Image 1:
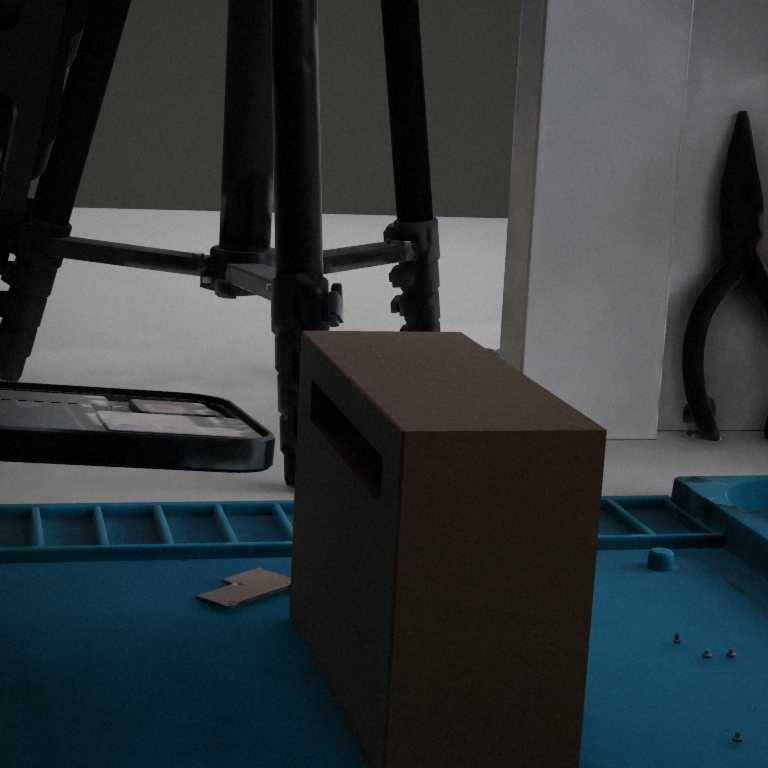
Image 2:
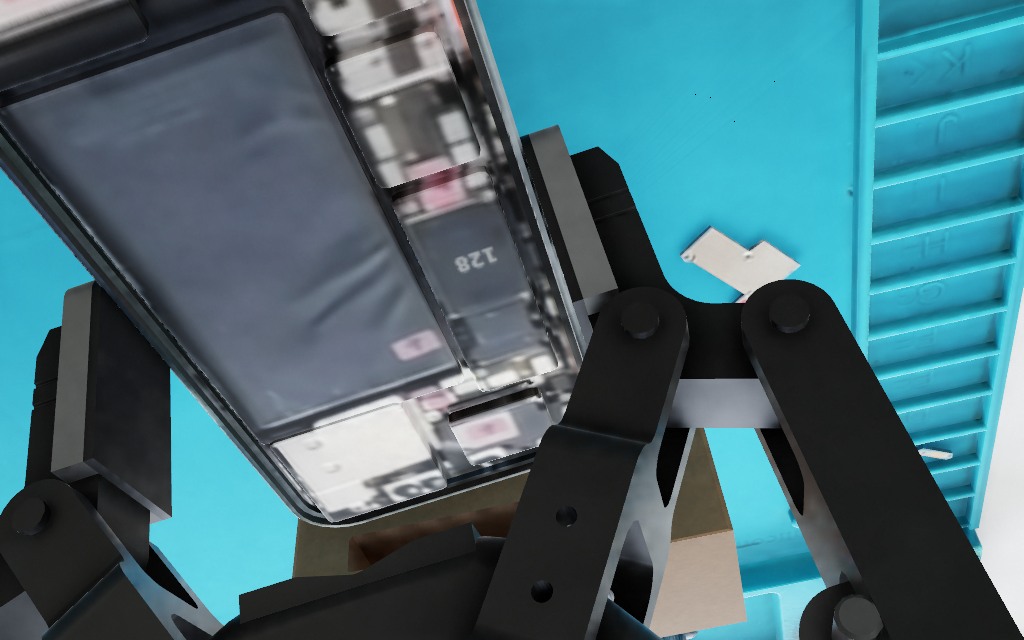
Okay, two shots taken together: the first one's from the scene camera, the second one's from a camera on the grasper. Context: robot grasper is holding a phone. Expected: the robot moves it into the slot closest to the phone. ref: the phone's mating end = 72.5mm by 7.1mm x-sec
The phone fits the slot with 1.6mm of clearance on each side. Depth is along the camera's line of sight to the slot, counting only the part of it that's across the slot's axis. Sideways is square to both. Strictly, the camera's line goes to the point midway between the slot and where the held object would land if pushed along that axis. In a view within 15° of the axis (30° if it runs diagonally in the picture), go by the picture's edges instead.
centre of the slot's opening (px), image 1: [342, 436]
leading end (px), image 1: [251, 431]
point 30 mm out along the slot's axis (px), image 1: [213, 437]
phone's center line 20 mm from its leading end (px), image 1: [163, 426]
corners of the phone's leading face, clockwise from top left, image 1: [228, 398], [280, 436], [277, 470], [226, 426]
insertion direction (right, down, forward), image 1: [0.97, 0.00, 0.24]
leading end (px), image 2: [463, 480]
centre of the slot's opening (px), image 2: [495, 524]
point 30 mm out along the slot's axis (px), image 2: [461, 450]
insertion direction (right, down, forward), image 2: [0.24, 0.69, 0.68]
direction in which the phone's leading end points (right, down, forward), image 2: [0.26, 0.64, 0.72]
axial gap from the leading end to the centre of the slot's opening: 21.8 mm
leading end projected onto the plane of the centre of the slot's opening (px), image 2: [487, 532]
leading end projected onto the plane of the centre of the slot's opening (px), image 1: [345, 430]
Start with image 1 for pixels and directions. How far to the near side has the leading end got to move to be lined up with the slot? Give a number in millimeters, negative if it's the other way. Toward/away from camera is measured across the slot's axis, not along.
-2.4
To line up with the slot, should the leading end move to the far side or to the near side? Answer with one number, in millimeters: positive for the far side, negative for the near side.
+2.4
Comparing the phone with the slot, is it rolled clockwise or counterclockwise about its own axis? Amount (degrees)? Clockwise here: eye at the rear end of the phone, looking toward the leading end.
counterclockwise, 5°
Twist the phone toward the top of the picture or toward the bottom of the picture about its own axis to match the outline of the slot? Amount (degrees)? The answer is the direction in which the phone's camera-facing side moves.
down, 5°
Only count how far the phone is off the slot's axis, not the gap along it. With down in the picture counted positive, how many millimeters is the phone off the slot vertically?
-1.3 mm
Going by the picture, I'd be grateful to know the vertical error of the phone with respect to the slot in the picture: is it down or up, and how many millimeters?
Up, 1.3 mm
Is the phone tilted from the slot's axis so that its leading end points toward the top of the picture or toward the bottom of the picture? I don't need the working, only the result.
down
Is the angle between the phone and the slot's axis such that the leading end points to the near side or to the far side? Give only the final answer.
far side
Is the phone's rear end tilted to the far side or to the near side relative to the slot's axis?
near side
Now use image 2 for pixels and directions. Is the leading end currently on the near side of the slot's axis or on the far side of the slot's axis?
near side
